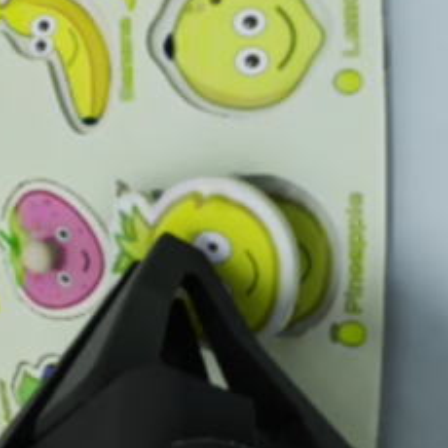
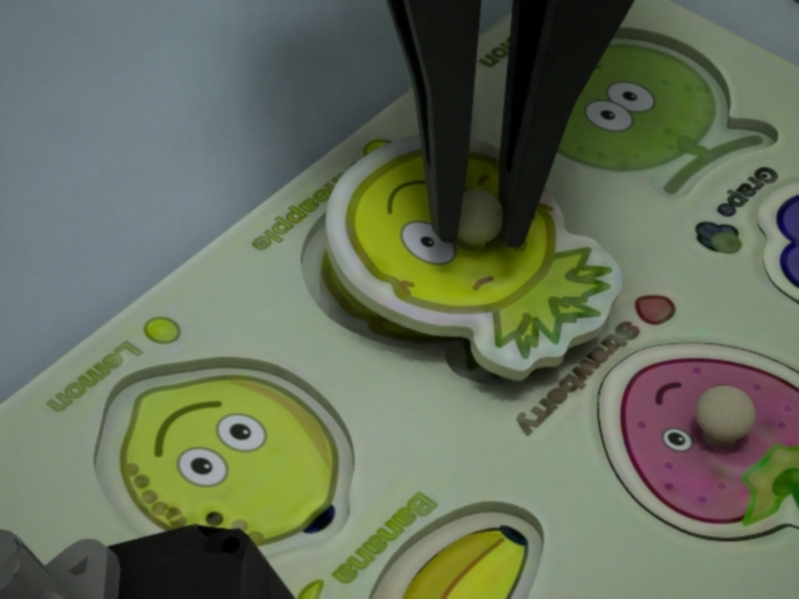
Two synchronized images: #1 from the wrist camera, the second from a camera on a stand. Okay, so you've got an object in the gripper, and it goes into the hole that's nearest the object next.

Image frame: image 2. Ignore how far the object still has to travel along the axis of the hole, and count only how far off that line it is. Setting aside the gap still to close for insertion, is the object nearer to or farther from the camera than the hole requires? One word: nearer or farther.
nearer

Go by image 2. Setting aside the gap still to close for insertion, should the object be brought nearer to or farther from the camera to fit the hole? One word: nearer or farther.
farther

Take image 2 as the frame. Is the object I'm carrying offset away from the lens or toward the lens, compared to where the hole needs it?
It's offset toward the lens.

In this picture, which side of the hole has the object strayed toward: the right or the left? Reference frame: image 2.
It has strayed toward the right.

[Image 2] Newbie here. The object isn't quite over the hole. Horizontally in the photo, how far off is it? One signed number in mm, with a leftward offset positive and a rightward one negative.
-4.9 mm

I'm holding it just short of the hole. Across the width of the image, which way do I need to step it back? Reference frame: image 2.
To the left.

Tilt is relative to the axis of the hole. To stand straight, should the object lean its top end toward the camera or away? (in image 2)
away

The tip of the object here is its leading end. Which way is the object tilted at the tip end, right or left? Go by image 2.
Left
